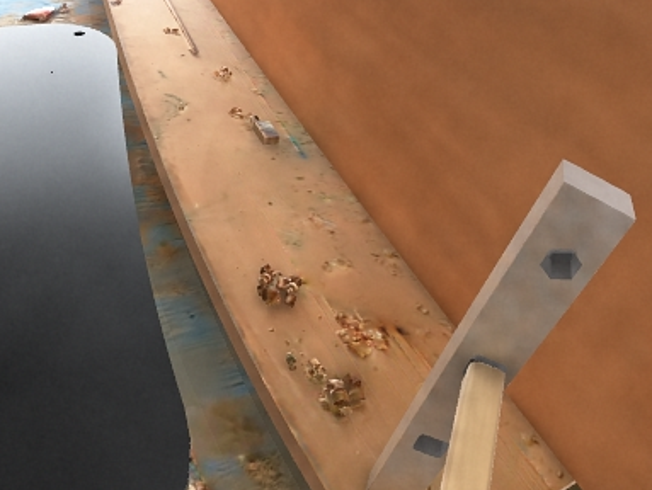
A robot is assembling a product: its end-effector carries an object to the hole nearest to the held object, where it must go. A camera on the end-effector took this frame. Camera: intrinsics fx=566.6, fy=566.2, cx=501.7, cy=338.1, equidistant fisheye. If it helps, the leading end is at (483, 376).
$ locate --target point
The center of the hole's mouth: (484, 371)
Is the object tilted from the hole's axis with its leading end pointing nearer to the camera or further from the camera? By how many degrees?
10 deg further

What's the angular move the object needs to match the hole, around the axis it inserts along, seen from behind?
6 degrees clockwise

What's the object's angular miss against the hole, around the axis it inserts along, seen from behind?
6 degrees counterclockwise

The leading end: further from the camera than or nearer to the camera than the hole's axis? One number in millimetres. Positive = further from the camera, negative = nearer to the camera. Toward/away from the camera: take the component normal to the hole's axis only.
0

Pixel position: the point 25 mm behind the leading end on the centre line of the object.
(478, 405)

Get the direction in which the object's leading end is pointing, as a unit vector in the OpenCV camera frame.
[0.07, -0.53, 0.85]

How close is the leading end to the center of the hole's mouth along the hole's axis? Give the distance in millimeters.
4 mm

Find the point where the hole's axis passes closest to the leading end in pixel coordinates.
(484, 376)

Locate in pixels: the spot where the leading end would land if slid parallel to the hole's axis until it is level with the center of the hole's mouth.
(484, 371)
